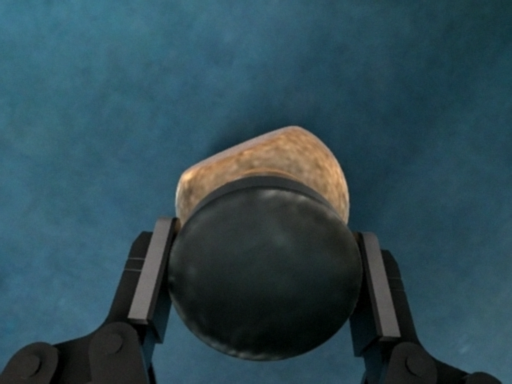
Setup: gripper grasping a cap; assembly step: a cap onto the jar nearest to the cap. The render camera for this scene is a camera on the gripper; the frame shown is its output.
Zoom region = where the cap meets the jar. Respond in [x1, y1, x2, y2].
[100, 80, 380, 360]
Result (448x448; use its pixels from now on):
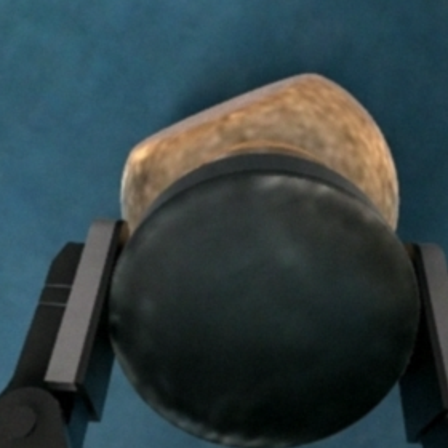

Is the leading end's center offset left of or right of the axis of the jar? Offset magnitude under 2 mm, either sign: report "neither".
neither

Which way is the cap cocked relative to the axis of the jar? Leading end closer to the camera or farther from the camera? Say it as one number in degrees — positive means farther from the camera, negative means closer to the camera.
-3

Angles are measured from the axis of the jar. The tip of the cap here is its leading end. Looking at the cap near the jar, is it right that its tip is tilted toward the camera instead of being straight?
Yes

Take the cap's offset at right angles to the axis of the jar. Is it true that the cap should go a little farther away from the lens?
No

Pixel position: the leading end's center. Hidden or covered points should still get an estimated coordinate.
(261, 287)

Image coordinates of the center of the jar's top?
(263, 253)

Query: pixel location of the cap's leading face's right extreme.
(400, 278)

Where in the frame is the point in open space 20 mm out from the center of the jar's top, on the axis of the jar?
(266, 286)

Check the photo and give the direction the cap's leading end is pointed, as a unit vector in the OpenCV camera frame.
[0.00, -0.27, 0.96]

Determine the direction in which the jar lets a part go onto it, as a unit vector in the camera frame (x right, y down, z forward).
[0.00, -0.22, 0.98]

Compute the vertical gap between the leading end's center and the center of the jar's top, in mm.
9.1 mm

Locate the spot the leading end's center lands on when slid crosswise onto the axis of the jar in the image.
(264, 267)

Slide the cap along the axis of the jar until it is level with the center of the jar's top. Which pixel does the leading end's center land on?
(261, 272)
